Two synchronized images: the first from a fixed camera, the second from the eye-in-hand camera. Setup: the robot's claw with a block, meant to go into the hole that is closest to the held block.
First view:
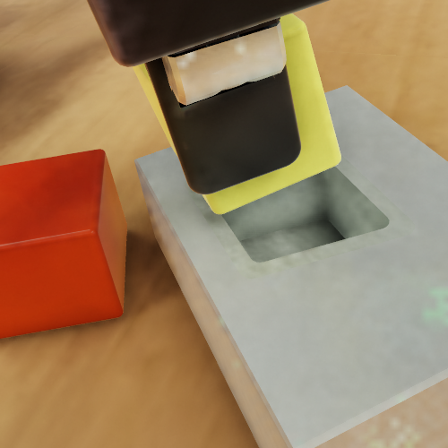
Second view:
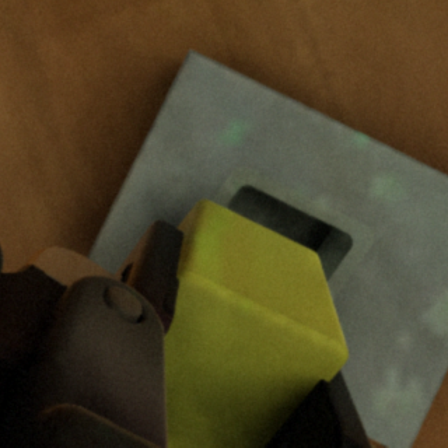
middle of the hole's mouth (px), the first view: (290, 202)
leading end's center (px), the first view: (252, 155)
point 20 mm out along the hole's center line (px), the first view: (282, 126)
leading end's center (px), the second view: (221, 274)
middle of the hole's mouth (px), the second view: (262, 262)
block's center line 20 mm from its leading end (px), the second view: (216, 327)
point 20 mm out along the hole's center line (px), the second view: (271, 289)
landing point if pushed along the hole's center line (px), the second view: (220, 262)
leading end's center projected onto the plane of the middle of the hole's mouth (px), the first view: (257, 188)
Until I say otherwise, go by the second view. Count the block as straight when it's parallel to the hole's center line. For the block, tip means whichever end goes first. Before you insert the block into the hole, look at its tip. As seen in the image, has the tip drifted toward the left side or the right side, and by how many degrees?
The right side, 3 degrees
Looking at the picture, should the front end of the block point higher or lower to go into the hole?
lower
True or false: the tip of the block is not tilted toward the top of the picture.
False
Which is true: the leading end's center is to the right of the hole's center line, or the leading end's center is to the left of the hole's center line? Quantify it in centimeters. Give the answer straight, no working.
0.95 cm left
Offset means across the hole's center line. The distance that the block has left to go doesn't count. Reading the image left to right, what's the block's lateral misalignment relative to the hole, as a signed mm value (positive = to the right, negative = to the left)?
-9.5 mm
